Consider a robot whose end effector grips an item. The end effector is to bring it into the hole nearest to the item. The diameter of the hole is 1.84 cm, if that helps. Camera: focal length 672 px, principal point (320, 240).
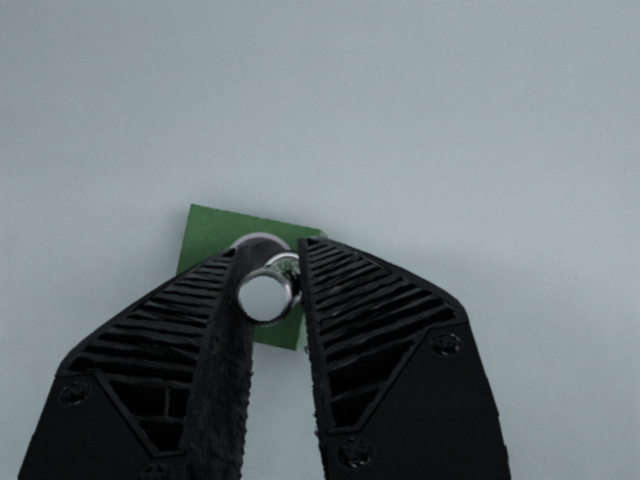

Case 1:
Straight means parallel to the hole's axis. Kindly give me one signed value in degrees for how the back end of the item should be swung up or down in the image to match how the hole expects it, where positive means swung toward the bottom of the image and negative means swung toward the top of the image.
-4°

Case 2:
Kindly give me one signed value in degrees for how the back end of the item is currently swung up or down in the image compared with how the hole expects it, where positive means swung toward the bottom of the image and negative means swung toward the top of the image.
+4°

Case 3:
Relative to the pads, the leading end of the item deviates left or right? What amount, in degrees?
0°

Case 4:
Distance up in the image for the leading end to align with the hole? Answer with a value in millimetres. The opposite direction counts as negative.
1.8

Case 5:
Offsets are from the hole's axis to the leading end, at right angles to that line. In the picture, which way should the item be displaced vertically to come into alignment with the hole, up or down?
Up
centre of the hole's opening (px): (259, 270)
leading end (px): (288, 277)
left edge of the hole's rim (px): (226, 270)
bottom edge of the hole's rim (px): (259, 304)
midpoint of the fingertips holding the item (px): (276, 256)
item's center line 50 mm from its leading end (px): (268, 294)
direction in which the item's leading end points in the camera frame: [0.03, -0.01, 1.00]
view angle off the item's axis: 6°
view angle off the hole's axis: 10°

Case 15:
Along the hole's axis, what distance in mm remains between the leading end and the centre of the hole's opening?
Can't tell exactly from nearly end-on: about 0 to 11 mm. A side view would help.
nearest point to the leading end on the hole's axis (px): (257, 270)
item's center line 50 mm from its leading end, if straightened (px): (253, 276)
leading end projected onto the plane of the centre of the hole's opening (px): (289, 277)
